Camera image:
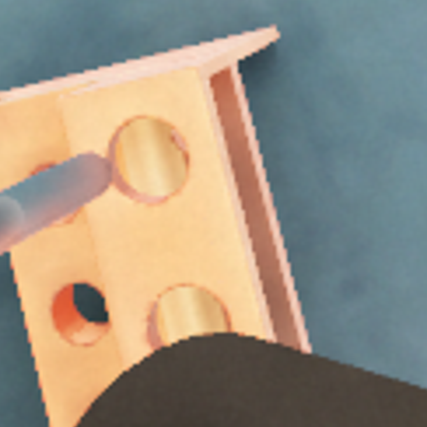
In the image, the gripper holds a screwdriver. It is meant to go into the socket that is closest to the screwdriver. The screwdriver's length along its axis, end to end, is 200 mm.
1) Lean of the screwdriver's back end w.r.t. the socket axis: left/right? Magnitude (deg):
1.1 deg left

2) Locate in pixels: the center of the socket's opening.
(146, 160)

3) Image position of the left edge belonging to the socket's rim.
(105, 159)

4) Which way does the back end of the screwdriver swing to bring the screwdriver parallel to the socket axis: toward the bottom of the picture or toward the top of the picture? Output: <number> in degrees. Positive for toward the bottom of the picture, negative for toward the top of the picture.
+0.8

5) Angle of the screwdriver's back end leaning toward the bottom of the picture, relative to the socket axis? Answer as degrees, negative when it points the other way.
-0.8

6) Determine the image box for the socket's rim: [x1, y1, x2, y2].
[105, 118, 188, 203]

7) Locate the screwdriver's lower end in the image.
(105, 166)

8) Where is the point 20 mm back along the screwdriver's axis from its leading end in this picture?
(68, 185)

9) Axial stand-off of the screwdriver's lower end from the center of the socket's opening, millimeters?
Hard to tell from nearly end-on: about 15 to 46 mm. A look from the side would help.

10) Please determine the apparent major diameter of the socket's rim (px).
86

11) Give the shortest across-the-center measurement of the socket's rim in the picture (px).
81

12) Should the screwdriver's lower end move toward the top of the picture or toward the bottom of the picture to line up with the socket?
Down

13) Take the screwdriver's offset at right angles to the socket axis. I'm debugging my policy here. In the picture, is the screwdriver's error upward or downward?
Upward

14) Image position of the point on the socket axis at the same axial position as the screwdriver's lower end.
(93, 197)
